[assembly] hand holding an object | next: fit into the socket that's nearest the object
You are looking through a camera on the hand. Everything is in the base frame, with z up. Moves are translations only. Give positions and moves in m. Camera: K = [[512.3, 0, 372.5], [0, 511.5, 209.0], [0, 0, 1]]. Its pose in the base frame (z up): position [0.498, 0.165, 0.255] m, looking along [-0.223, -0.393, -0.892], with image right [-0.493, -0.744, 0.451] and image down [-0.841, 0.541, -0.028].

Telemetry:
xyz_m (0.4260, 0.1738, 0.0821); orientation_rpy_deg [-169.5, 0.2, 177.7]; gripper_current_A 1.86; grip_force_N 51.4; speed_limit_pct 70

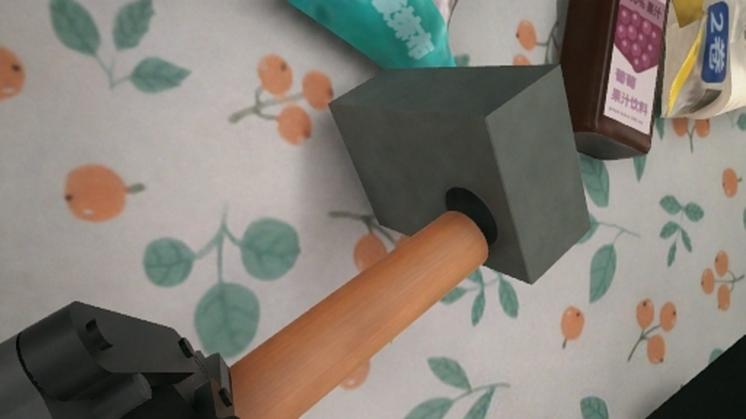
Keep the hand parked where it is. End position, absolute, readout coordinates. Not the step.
(0.4260, 0.1738, 0.0821)
